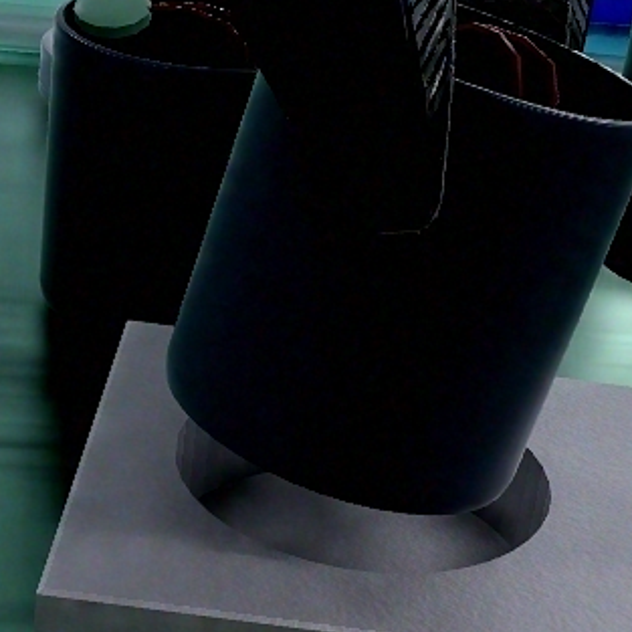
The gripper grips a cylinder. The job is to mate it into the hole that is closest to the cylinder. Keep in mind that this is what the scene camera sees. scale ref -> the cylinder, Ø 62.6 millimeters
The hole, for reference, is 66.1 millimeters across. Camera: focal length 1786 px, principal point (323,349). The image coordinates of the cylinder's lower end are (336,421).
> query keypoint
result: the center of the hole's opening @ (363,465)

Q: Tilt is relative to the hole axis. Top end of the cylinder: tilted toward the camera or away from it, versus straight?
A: Away
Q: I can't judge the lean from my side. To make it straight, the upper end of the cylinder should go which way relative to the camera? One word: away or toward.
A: toward
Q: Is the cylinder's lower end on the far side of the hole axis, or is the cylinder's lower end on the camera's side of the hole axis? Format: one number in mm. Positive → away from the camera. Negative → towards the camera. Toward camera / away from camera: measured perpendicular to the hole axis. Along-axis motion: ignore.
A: -3.0
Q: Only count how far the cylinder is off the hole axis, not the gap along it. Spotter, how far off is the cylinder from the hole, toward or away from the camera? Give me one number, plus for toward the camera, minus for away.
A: +3.0 mm
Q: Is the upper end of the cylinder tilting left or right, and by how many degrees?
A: Right, 10.9 degrees
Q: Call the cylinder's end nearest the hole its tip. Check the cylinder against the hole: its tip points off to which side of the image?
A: Left
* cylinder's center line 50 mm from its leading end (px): (435,154)
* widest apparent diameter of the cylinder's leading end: 361 px
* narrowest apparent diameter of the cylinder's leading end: 143 px
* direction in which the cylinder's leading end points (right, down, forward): [-0.32, 0.88, 0.36]
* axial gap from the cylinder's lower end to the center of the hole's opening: 9.5 mm
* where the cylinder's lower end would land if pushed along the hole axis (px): (329,468)
